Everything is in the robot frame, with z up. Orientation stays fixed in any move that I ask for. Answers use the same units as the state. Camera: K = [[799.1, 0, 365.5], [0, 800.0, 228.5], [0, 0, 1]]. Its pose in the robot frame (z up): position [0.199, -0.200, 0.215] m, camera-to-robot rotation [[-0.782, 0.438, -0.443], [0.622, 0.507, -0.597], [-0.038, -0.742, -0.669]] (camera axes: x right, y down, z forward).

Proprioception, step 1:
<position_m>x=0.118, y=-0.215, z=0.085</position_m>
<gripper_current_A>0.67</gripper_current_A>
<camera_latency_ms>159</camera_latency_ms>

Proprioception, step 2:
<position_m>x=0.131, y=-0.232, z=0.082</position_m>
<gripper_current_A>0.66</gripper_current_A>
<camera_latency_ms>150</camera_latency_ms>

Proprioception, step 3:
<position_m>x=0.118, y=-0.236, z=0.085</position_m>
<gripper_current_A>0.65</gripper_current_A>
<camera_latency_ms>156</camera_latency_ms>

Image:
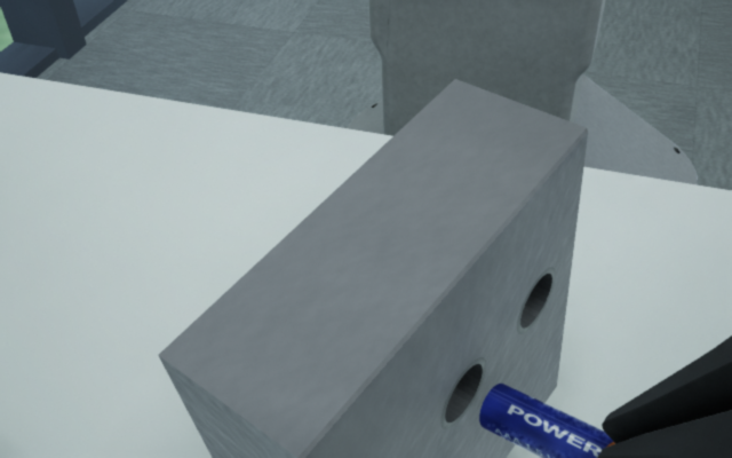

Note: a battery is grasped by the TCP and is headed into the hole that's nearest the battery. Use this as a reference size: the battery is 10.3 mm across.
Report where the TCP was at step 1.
x=0.118, y=-0.215, z=0.085

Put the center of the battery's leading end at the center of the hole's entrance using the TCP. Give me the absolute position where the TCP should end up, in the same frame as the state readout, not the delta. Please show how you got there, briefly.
Now at x=0.118, y=-0.236, z=0.085
Move by x=0.001, y=-0.007, z=-0.003
x: 0.118 + 0.001 = 0.119
y: -0.236 - 0.007 = -0.243
z: 0.085 - 0.003 = 0.082
So: x=0.119, y=-0.243, z=0.082
